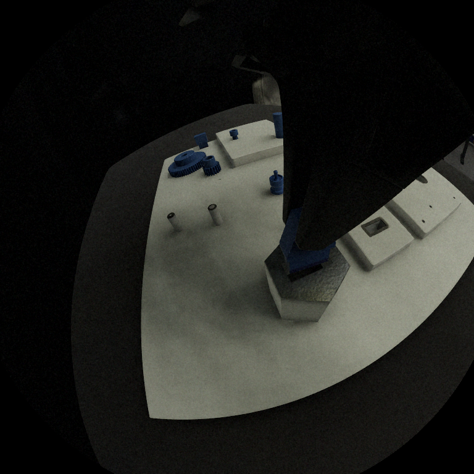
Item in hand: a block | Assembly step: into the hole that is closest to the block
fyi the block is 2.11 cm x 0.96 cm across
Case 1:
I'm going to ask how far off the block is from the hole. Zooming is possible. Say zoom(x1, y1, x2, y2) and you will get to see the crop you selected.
zoom(260, 210, 370, 320)
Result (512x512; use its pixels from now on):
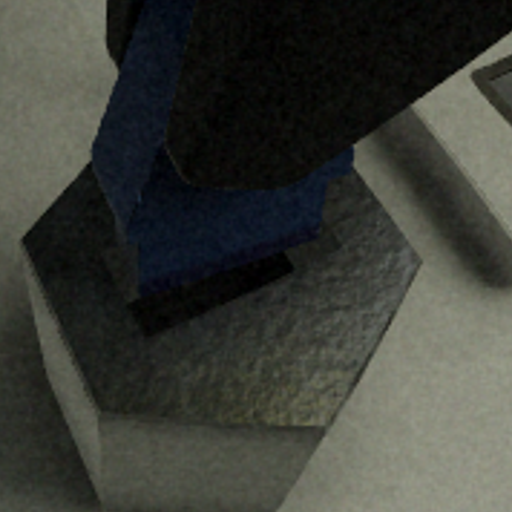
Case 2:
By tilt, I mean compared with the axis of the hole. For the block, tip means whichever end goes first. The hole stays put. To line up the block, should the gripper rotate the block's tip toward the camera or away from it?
Rotate the tip 8° away from the camera.
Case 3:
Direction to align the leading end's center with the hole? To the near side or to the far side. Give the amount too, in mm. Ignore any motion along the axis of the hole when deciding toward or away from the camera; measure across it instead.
0.2 mm to the far side
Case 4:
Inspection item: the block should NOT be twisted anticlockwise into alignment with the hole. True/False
False
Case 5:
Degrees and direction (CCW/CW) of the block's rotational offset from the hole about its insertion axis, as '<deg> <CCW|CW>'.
5 CW
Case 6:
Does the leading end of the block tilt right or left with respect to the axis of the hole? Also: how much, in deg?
3° right
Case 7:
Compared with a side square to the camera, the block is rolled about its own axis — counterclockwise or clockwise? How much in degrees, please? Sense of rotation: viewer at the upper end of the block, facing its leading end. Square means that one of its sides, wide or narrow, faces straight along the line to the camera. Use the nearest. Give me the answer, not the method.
26° counterclockwise
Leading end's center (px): (218, 242)
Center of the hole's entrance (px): (223, 250)
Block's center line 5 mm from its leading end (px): (220, 206)
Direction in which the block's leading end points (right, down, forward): [0.23, 0.75, 0.62]
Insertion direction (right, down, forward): [0.23, 0.64, 0.73]
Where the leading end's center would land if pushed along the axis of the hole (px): (217, 252)
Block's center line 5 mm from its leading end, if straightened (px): (222, 213)
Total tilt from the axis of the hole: 9°
